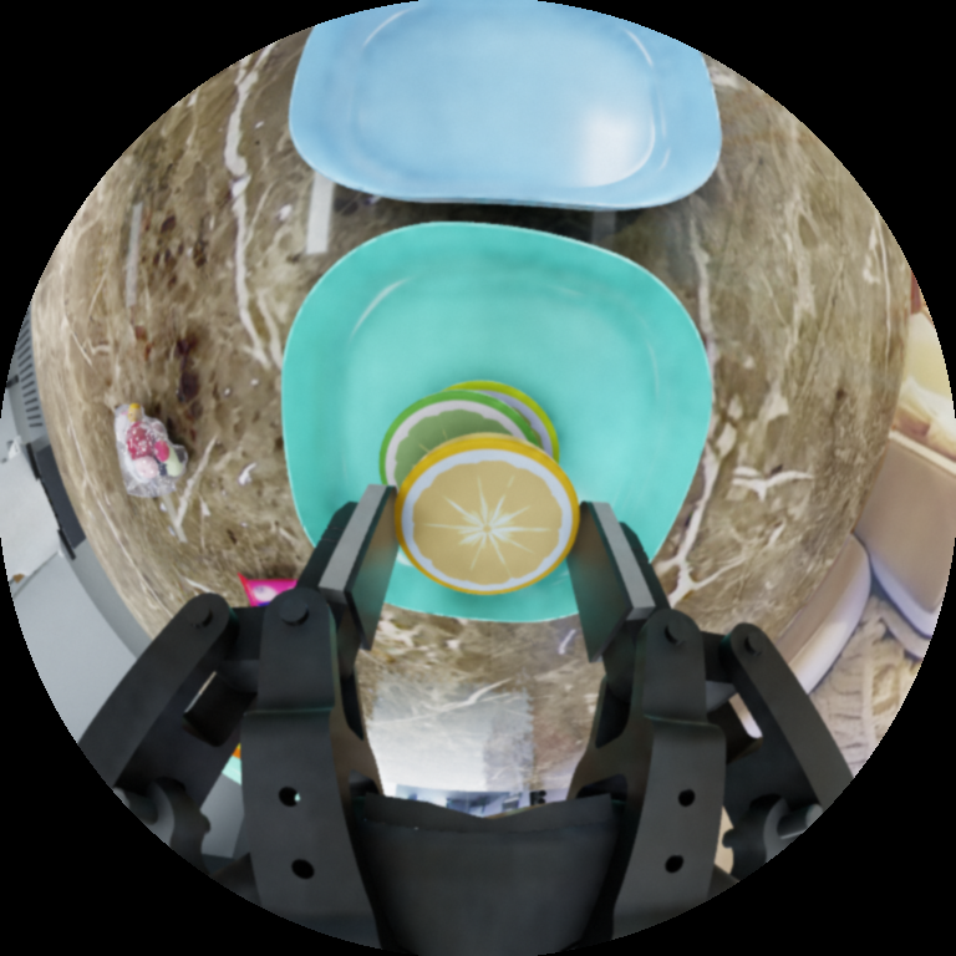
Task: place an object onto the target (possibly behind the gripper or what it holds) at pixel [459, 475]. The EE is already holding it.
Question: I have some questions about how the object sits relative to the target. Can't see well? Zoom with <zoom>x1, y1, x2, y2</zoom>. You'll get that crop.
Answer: <zoom>220, 320, 580, 680</zoom>
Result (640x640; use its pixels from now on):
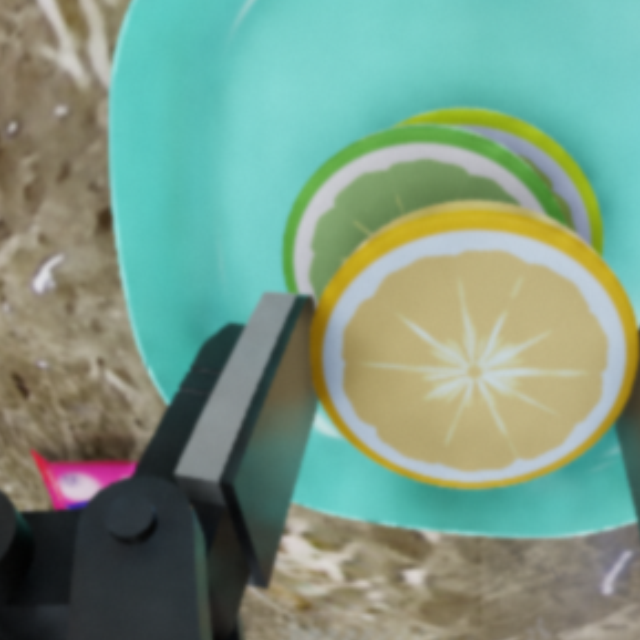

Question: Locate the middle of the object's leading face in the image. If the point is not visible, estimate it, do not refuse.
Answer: (473, 343)

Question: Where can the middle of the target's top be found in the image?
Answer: (424, 275)

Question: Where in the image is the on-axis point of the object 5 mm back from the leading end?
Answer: (474, 361)

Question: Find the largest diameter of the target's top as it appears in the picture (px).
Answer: 294 px

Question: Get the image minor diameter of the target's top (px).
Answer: 261 px

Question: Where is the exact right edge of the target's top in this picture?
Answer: (572, 287)

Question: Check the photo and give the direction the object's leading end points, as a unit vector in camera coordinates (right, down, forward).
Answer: [0.00, -0.44, 0.90]

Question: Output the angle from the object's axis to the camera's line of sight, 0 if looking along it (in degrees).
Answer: 32°

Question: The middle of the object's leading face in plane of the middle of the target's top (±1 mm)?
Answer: no

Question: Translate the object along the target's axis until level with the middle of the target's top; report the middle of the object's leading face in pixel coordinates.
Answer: (473, 314)

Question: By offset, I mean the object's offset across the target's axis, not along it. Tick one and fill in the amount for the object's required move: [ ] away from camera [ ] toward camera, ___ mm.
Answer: Toward camera, 6.8 mm

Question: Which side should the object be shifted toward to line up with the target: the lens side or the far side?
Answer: the lens side
